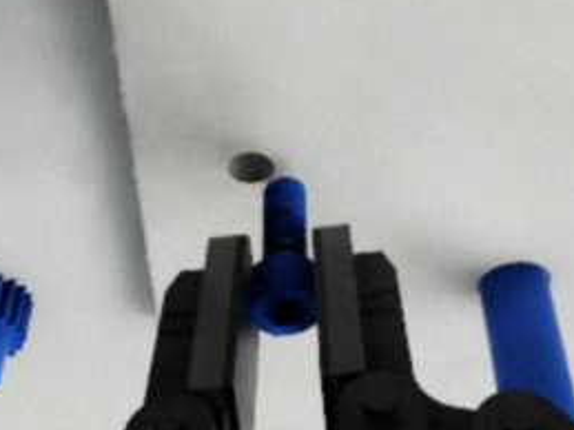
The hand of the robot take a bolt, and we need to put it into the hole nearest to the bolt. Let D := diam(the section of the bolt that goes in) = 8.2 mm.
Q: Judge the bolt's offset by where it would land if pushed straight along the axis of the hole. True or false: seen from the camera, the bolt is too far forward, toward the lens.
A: False
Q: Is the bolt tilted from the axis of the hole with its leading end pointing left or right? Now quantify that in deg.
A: 0°
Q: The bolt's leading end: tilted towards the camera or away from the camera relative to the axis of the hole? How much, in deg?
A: 5° away
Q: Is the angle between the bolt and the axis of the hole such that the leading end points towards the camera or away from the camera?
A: away
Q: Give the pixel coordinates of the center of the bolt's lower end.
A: (284,191)
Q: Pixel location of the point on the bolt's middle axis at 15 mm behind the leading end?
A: (284,252)
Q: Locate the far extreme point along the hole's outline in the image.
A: (250,183)
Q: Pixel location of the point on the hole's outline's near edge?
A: (250,153)
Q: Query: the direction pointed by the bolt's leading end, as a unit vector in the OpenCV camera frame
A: [-0.10, -0.56, 0.82]
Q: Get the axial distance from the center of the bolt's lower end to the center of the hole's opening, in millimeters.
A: 4.3
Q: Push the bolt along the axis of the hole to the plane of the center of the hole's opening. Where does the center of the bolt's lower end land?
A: (284,174)
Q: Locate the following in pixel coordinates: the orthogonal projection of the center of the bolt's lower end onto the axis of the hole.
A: (250,186)
